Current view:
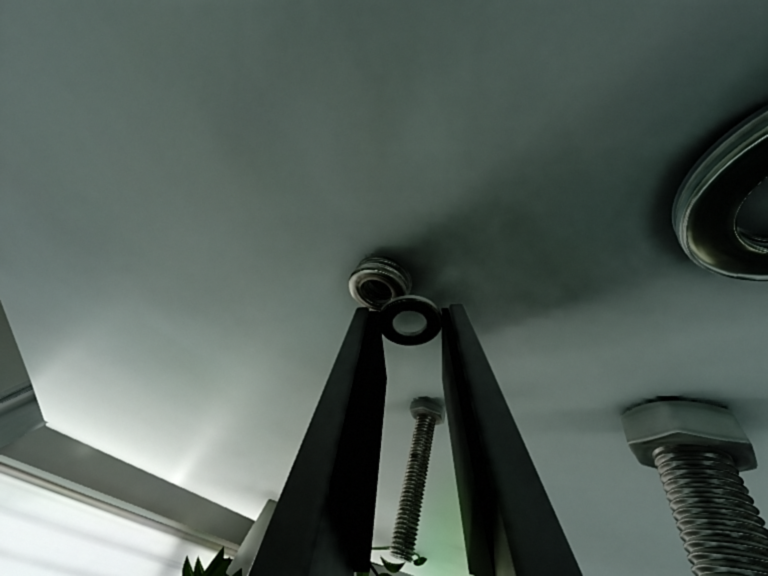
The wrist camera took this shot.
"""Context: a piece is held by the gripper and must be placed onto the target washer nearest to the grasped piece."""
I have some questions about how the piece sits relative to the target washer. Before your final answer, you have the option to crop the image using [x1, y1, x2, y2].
[260, 210, 510, 460]
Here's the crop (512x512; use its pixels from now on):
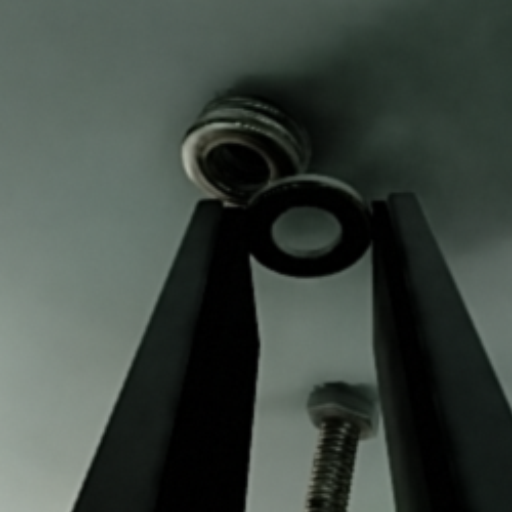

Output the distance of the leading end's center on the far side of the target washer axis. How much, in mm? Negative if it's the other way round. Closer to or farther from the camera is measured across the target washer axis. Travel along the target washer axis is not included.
0.6

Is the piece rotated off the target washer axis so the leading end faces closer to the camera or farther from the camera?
farther

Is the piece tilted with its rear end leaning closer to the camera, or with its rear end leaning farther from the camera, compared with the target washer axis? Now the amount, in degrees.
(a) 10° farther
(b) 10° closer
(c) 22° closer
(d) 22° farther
b
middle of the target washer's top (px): (237, 169)
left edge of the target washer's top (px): (179, 147)
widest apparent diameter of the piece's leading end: 130 px
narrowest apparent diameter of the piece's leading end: 96 px
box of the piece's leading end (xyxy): [242, 173, 372, 270]
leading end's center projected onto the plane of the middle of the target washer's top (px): (313, 199)
